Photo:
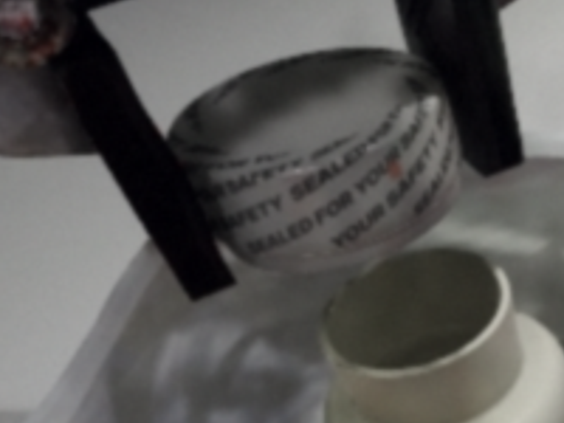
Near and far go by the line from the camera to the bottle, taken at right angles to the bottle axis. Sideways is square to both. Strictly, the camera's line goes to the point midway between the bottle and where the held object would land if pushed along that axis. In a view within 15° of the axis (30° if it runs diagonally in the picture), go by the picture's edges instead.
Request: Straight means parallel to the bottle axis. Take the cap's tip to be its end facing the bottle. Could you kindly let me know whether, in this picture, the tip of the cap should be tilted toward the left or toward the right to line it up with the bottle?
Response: The tip should be tilted toward the right.
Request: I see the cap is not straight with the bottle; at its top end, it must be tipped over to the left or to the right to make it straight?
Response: It must be tipped to the left.
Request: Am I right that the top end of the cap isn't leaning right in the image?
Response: No
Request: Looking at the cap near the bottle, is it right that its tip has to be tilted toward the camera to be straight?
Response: No
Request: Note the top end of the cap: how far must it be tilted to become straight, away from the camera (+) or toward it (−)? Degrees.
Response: -2°
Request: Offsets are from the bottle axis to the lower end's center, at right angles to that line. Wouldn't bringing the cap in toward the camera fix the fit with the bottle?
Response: Yes
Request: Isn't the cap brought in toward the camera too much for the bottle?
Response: No
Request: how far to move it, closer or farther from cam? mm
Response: closer, 5 mm
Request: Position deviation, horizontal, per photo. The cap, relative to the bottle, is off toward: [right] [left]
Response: Left
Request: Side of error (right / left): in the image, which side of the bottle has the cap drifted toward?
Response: Left
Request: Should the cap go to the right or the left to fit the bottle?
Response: It should go to the right.
